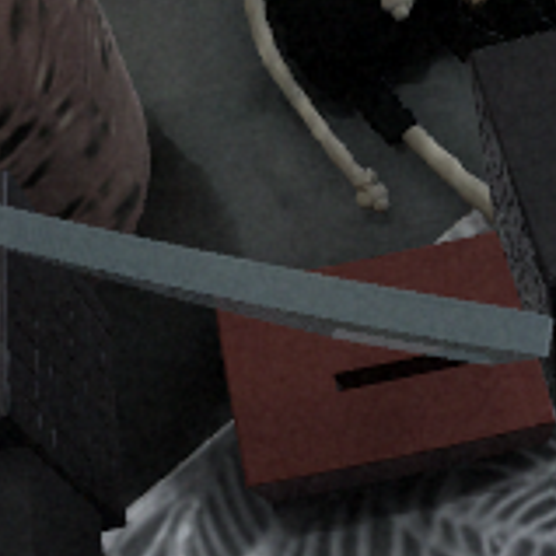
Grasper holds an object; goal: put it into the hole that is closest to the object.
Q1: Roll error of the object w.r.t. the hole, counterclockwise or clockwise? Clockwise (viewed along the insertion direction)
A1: clockwise

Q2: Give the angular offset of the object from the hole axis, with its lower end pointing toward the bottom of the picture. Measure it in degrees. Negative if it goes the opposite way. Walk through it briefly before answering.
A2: Lower end at [412, 347]
50 mm back along its center line: [395, 341]
If it were straight, that would be at [397, 265]
The difference has a component of 73.4 px toward the bottom of the picture
At about 6.57 px/mm, that's 73.4 / 6.57 = 11.2 mm
Its upper end leans asin(11.2 / 50) = 13° that way, so its lower end points toward the top of the picture
So: -13

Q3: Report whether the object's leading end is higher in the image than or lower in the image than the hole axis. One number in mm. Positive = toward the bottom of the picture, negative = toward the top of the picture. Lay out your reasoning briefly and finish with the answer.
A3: Lower end at [412, 347], hole at [415, 366]
Gap along the axis ≈ 5.3 mm
Pushed straight in, it lands at [414, 354]
Its miss has a component of 11.9 px toward the top of the picture
Scale that way ≈ 5.03 px/mm
Offset = 11.9 / 5.03 = 2.4 mm
So: -2.4

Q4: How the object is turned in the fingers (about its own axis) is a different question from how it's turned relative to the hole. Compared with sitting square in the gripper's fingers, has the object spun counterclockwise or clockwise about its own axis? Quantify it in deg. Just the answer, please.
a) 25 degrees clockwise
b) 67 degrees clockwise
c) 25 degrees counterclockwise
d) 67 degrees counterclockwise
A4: a

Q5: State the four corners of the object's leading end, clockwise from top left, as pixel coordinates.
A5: [338, 329], [489, 355], [487, 365], [337, 338]

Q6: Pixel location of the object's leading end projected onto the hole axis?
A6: [414, 359]
